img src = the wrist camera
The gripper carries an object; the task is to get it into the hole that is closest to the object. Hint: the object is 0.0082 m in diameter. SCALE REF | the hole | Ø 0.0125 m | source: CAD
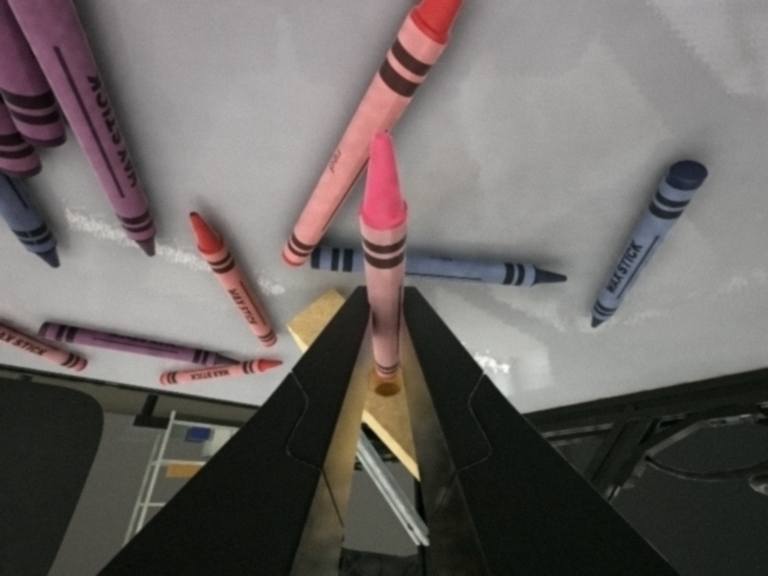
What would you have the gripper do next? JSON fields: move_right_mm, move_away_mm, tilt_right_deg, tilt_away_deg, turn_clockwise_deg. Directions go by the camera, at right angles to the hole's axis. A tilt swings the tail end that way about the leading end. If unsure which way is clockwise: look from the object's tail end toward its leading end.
{"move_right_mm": -0.5, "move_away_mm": -3.0, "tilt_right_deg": -1, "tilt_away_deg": -1, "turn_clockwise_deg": 0}
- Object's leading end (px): (387, 369)
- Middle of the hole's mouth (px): (386, 378)
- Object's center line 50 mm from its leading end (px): (385, 297)
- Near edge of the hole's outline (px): (388, 397)
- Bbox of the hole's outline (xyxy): [369, 361, 404, 396]
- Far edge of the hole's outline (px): (385, 361)
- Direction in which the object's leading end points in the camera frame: [0.02, 0.53, 0.85]
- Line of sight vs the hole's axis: 17.1°
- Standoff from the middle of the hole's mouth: 1 mm
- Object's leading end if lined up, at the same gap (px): (386, 377)
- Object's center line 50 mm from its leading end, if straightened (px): (383, 300)
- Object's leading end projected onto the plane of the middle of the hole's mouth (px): (387, 370)
